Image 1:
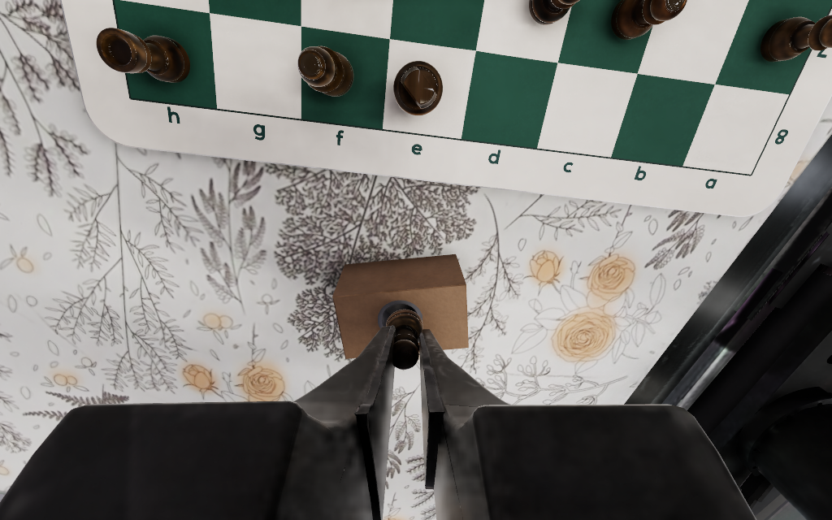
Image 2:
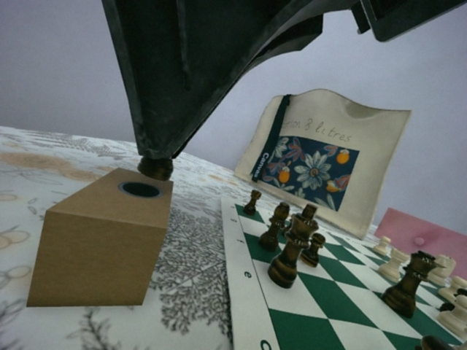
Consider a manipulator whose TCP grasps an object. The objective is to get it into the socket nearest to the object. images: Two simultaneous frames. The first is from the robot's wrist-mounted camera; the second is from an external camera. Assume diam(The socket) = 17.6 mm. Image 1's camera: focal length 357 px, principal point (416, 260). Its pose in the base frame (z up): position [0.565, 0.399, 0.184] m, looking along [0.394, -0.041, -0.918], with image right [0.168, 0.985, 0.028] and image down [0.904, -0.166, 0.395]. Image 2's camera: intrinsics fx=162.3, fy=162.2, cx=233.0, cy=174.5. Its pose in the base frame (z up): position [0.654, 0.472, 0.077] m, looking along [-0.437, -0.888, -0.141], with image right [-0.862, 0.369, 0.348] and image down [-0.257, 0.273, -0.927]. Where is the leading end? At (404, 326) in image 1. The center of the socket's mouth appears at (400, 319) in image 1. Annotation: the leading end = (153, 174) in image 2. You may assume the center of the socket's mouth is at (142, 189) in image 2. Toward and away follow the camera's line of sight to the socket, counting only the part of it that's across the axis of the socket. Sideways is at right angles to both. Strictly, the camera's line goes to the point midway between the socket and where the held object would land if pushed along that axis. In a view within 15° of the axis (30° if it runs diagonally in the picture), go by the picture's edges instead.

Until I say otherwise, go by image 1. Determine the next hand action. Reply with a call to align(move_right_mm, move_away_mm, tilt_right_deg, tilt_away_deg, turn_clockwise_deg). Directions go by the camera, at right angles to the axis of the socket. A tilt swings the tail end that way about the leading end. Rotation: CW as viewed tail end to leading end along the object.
align(-2.0, 3.6, 0, 7, 0)
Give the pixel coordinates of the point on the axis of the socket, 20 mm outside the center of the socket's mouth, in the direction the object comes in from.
(399, 346)
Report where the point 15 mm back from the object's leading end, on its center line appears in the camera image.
(404, 343)
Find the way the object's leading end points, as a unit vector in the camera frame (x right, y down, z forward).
[-0.03, -0.28, 0.96]
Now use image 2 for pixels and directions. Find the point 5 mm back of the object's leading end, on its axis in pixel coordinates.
(157, 165)
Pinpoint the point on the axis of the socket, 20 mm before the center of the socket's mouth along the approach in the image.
(152, 153)
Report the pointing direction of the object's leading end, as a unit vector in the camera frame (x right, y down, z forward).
[-0.46, 0.88, 0.10]
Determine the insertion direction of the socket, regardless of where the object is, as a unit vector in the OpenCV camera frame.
[-0.35, 0.93, 0.14]
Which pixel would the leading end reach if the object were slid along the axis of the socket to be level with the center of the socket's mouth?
(148, 192)
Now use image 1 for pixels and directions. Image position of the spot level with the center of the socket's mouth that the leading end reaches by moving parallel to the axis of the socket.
(404, 313)
